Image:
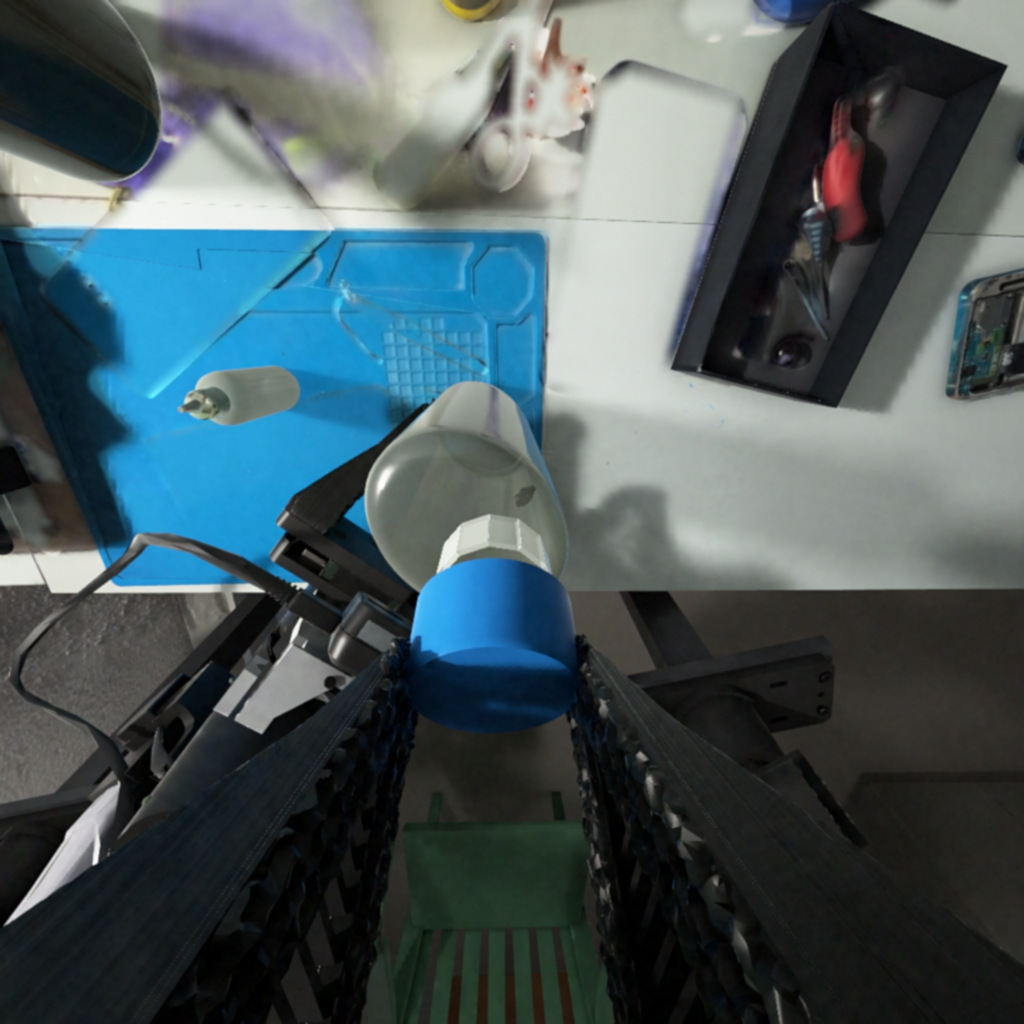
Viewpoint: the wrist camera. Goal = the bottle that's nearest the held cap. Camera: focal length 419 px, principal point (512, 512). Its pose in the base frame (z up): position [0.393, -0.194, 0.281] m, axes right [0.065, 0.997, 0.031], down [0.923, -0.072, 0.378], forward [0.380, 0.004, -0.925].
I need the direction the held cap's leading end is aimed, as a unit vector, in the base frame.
[-0.30, 0.02, -0.96]

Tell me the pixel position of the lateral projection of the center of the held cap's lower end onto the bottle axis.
(493, 611)

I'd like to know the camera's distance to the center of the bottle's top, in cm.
11.3 cm

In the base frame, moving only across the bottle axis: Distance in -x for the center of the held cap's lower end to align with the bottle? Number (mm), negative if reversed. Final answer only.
0.0

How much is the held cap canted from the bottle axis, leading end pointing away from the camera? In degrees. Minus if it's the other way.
-17

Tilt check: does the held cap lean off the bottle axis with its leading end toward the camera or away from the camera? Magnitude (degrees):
toward, 17°

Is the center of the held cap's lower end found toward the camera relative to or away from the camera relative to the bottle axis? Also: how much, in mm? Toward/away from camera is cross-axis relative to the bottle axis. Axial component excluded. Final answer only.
0.0 mm

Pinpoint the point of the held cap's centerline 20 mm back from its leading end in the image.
(493, 688)

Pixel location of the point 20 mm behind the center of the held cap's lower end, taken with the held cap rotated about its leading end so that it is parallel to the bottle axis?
(493, 670)

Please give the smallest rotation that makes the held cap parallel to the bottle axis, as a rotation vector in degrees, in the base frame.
[-1, -17, 0]

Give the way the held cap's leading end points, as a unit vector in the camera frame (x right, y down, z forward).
[-0.03, -0.64, 0.77]

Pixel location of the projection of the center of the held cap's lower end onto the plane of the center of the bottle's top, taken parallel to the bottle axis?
(494, 596)

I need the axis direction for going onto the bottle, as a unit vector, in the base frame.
[0.00, 0.00, -1.00]

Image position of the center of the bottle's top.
(494, 596)

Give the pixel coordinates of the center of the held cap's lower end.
(494, 611)
